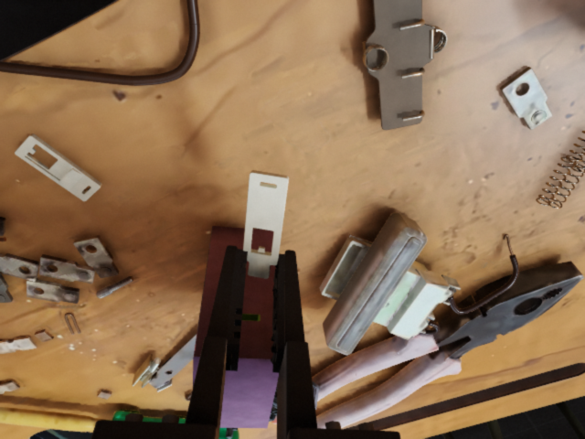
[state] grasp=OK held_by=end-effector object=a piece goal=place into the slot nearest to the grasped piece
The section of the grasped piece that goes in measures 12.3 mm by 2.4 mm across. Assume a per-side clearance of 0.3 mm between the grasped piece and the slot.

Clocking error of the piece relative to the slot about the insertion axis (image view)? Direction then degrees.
CW 11.3 deg

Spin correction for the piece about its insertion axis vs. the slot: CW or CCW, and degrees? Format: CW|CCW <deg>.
CCW 11.3

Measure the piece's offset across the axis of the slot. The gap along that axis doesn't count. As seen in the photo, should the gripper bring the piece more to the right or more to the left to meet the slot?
It should bring it more to the left.

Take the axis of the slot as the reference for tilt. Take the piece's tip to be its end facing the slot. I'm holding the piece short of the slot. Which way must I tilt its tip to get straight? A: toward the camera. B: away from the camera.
B

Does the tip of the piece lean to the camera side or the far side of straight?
It leans to the camera side, by 8.1°.

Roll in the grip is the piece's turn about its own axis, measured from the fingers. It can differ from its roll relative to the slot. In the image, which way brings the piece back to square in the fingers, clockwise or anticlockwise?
anticlockwise

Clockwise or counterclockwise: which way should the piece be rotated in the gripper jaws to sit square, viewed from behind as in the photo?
Counterclockwise

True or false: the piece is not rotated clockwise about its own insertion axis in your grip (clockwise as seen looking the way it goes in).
False
